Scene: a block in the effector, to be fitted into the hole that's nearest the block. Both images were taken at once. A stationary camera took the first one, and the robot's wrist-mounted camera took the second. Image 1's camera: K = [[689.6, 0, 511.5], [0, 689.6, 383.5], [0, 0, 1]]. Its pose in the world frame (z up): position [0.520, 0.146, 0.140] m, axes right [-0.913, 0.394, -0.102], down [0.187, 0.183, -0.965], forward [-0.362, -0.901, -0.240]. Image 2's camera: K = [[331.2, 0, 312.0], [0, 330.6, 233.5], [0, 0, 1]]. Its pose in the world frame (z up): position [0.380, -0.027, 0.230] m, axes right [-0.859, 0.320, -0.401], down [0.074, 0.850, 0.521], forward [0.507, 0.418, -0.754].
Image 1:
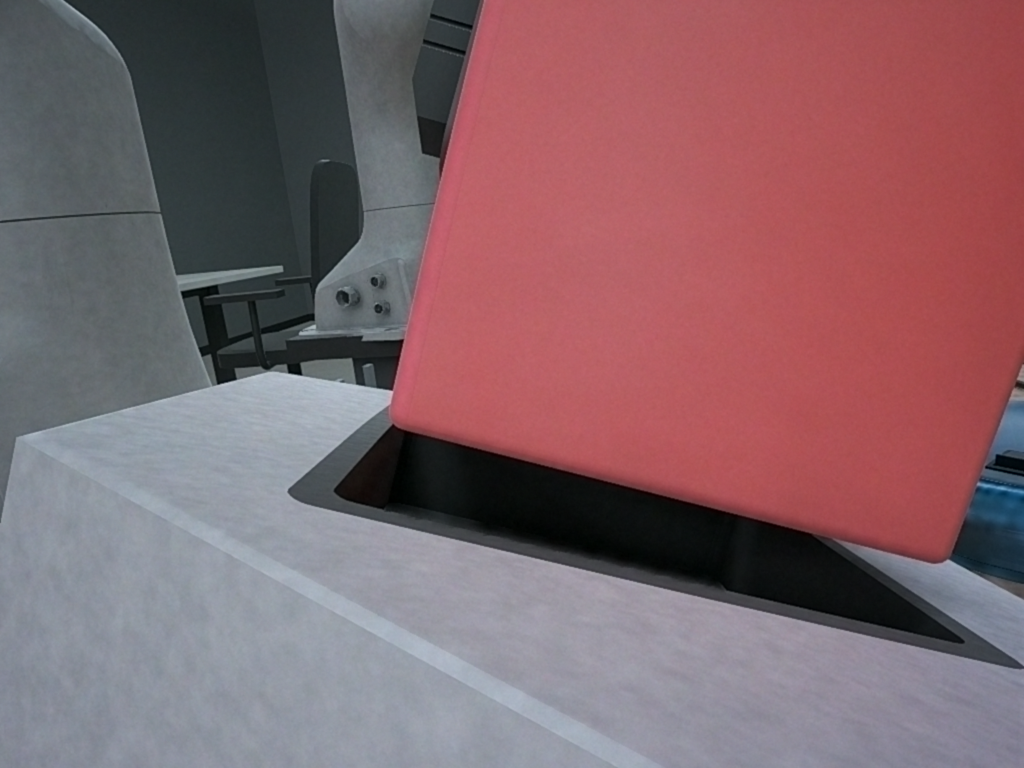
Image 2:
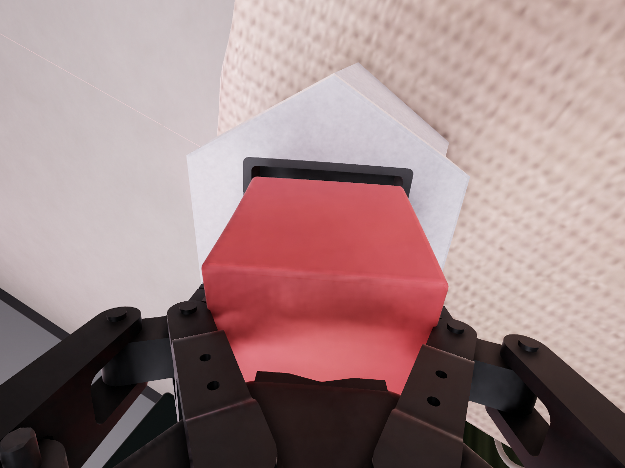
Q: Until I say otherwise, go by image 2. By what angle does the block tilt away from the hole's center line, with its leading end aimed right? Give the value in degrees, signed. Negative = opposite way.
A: -1

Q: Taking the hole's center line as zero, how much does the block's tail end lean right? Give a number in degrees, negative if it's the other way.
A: 1

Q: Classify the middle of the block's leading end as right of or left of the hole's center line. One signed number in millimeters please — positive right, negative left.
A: 1

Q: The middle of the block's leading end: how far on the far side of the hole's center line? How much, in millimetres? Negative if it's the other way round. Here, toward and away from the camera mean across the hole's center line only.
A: -2

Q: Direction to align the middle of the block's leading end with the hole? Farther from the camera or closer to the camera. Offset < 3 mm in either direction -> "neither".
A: neither

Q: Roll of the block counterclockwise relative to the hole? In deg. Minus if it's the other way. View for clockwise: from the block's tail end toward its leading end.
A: 0

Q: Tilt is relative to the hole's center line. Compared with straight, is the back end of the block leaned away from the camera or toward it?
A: Away from the camera

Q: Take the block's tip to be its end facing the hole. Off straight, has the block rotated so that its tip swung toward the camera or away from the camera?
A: Toward the camera
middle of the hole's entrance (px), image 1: (605, 489)
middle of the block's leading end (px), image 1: (621, 433)
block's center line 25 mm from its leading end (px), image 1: (664, 289)
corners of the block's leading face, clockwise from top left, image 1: (435, 355), (746, 436), (955, 574), (378, 428)
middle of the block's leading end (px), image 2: (321, 244)
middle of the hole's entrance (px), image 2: (320, 238)
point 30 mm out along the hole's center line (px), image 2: (318, 268)
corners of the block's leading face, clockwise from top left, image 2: (250, 174), (404, 185), (379, 300), (255, 291)
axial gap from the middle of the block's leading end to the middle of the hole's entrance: 9 mm
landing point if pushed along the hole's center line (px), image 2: (322, 235)
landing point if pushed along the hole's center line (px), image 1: (607, 487)
